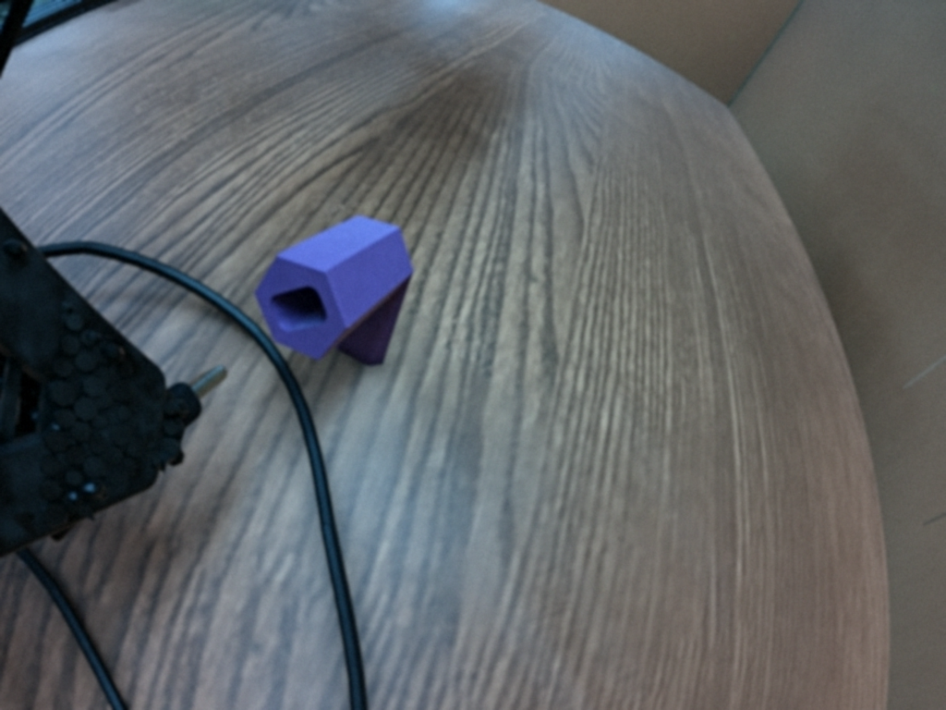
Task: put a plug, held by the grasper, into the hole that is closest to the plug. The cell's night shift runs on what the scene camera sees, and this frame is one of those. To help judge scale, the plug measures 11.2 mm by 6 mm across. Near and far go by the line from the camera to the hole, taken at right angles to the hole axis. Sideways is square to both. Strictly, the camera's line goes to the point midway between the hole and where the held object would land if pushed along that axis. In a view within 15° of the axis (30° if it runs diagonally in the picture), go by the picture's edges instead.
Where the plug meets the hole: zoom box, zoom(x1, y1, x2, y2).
zoom(150, 190, 370, 410)
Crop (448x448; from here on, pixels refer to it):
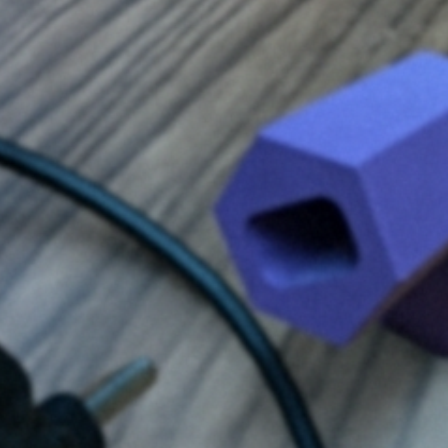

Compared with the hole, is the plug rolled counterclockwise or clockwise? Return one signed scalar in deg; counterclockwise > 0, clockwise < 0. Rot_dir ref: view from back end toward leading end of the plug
+10

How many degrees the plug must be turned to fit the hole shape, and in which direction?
10° clockwise
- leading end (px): (135, 374)
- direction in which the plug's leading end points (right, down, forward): [0.33, -0.49, 0.80]
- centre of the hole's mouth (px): (299, 243)

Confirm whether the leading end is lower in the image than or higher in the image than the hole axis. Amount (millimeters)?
lower, 0.5 mm

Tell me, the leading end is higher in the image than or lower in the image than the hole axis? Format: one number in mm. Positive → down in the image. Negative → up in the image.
+0.5
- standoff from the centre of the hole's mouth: 23.8 mm
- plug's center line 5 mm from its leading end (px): (91, 409)

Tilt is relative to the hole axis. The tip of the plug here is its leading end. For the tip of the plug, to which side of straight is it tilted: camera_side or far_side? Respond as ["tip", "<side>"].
["tip", "camera_side"]
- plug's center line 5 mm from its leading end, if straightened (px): (93, 408)

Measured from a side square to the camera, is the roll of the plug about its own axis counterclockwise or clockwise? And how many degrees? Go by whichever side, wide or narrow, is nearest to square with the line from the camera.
clockwise, 6°
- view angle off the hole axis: 44°
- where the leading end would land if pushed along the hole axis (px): (301, 248)
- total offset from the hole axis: 0.5 mm
